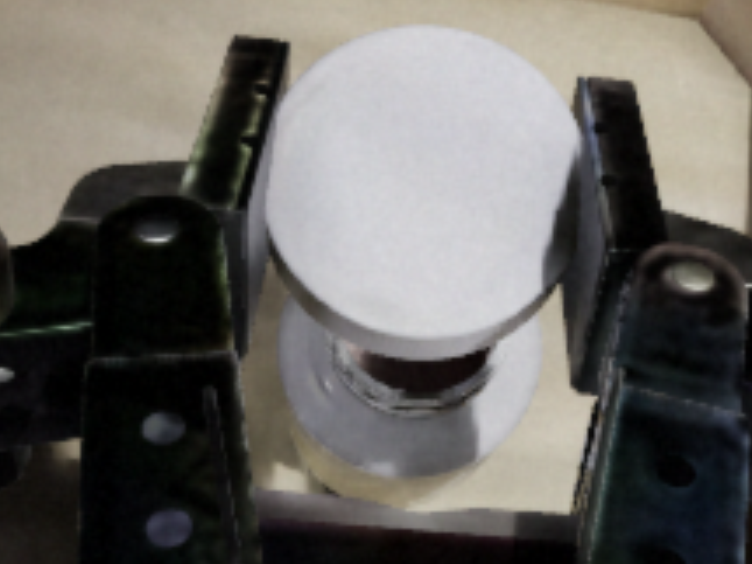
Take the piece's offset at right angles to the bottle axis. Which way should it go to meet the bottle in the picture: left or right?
Right

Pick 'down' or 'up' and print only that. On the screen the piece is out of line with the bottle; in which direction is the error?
down

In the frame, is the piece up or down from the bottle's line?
It's down from the line in the frame.

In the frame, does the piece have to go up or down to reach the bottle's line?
It has to go up in the frame.
